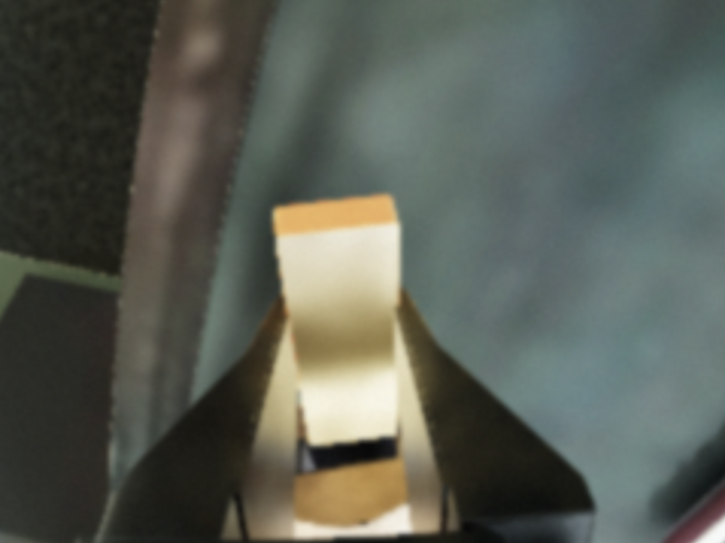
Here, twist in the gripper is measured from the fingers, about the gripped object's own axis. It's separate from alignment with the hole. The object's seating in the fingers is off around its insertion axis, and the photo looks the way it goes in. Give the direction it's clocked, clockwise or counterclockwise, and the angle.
counterclockwise, 6°
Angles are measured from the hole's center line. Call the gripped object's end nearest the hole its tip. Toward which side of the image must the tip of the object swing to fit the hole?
Right
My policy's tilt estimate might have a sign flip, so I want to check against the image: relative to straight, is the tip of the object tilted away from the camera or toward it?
The tip is tilted away from the camera.
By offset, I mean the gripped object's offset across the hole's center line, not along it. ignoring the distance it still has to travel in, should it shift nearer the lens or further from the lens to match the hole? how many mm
nearer the lens, 3.4 mm
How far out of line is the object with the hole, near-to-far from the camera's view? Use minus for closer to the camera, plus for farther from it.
+3.4 mm
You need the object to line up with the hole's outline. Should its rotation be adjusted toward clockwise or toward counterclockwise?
It should be adjusted toward clockwise.
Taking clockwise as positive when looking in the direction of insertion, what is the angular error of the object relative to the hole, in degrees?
-5°
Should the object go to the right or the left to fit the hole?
It should go to the left.
